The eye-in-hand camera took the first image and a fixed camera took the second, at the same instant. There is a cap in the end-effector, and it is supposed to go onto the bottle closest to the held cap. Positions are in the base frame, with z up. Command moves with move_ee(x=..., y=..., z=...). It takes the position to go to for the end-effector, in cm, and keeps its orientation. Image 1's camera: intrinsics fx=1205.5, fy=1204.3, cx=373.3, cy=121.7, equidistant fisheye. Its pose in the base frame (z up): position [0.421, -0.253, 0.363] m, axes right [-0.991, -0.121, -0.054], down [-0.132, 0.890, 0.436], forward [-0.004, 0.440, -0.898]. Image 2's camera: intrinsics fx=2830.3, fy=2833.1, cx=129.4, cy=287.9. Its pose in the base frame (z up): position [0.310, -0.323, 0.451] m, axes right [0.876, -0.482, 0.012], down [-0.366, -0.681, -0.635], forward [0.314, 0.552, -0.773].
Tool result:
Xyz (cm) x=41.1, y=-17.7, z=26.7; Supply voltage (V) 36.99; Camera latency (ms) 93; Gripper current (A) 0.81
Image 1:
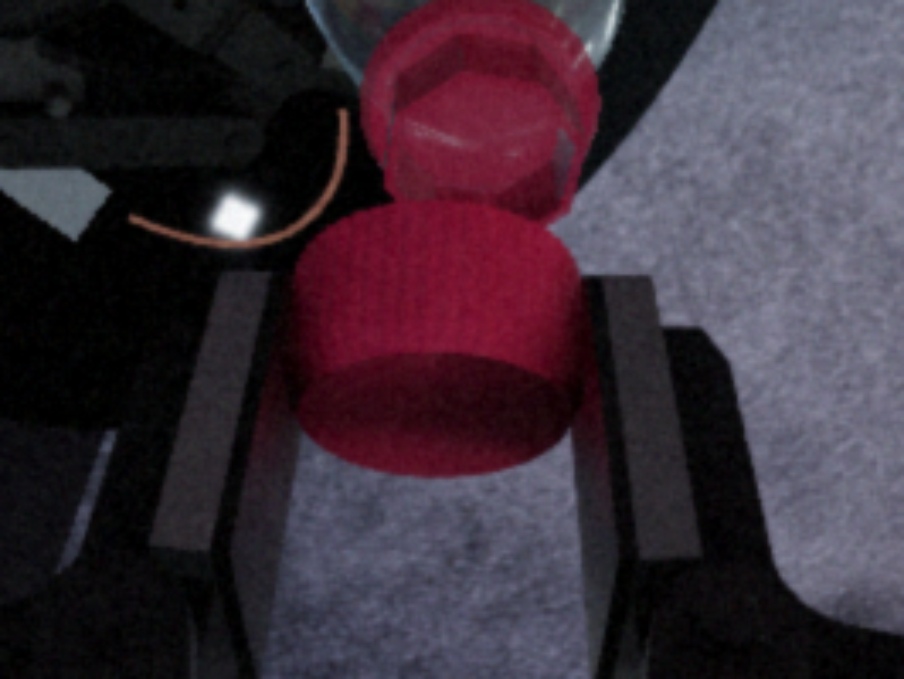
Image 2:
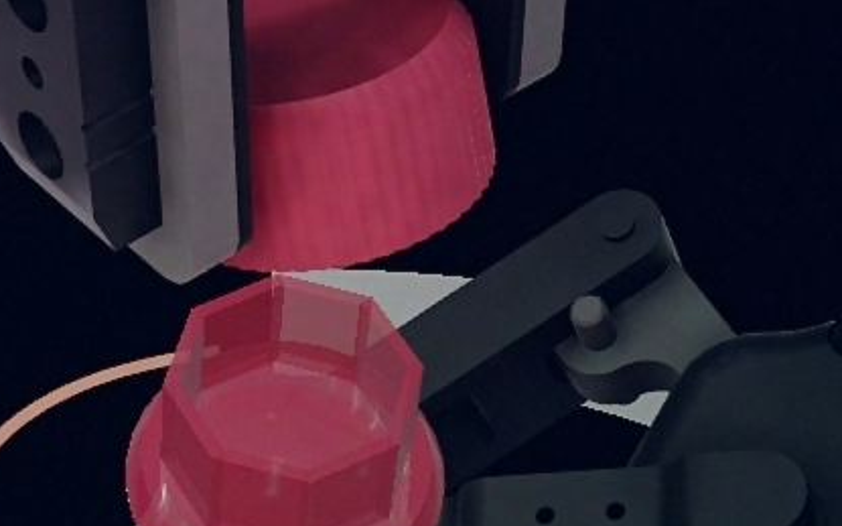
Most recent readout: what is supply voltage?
36.99 V
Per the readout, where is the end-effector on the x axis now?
41.1 cm
